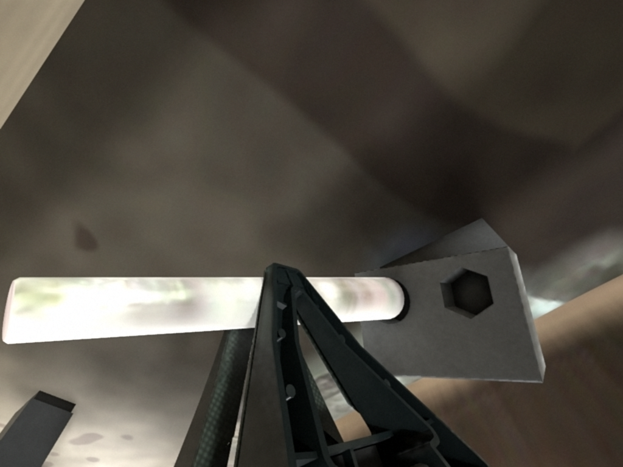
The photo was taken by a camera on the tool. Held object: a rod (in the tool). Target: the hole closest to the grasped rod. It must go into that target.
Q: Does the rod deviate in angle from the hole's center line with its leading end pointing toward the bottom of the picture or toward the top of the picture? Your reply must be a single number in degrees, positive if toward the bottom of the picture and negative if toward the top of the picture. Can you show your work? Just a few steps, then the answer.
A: Leading end at (385, 297)
50 mm back along its center line: (333, 299)
If it were straight, that would be at (338, 298)
The difference has a component of 0.3 px toward the bottom of the picture
At about 2.23 px/mm, that's 0.3 / 2.23 = 0.1 mm
Its tail end leans asin(0.1 / 50) = 0° that way
Final answer: 0
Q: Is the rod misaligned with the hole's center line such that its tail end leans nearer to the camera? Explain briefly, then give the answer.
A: If it were straight, the rod would be seen about 25° from end-on
It's seen about 28° from end-on
Its tail end leans 28 - 25 = 3° further from the camera, so its leading end points nearer to the camera
Final answer: no
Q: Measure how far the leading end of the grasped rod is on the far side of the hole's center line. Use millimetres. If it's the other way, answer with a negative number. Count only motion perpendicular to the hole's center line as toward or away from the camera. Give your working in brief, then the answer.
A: Leading end at (385, 297), hole at (387, 300)
Gap along the axis ≈ 2.5 mm
Pushed straight in, it lands at (387, 297)
Its miss has a component of 0.4 px further from the camera
Scale that way ≈ 1.6 px/mm
Offset = 0.4 / 1.6 = 0.2 mm
Final answer: 0.2
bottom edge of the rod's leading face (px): (387, 319)
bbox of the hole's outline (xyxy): [367, 277, 410, 324]
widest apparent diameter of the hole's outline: 47 px
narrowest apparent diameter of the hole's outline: 42 px
